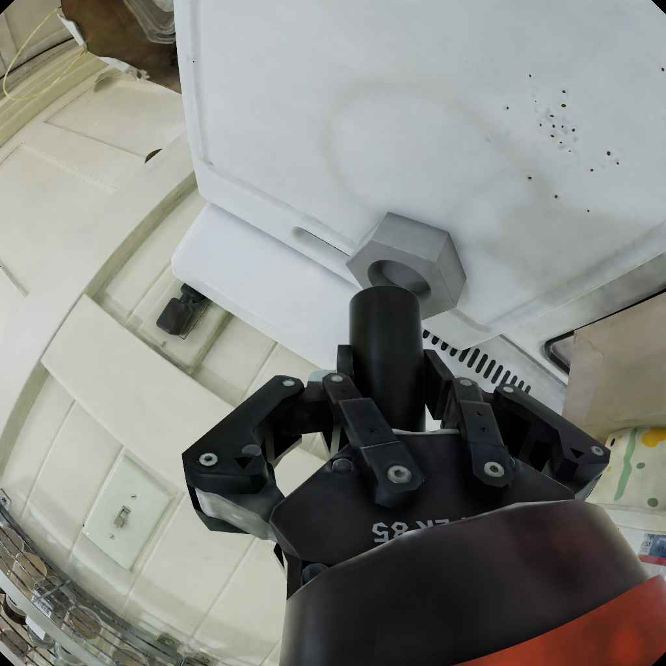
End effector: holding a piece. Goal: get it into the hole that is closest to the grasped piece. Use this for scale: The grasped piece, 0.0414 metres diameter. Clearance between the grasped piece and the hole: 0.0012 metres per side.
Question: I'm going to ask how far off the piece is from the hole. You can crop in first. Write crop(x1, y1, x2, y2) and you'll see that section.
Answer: crop(250, 190, 520, 460)
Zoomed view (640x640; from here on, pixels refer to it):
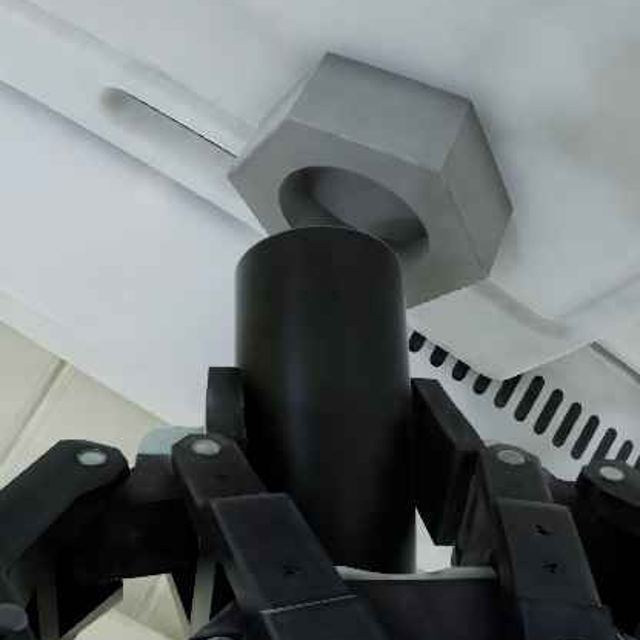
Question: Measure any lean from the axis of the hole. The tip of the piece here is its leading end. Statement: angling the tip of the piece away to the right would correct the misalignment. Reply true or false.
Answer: true
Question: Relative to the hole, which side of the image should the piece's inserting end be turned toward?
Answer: Right
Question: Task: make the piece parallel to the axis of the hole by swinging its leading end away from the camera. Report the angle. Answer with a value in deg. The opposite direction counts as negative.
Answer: -7
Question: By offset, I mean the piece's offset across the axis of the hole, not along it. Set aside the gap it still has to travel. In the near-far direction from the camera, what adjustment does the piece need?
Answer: Move it farther from the camera.
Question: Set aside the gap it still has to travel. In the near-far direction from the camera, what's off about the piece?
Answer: It's too near the camera.
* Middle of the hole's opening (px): (352, 225)
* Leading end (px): (318, 271)
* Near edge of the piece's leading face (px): (338, 222)
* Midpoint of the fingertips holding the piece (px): (318, 409)
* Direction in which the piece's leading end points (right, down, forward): [0.05, -0.89, 0.46]
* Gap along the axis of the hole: 21.1 mm
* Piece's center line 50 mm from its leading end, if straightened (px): (222, 448)
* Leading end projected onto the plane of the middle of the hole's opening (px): (351, 208)
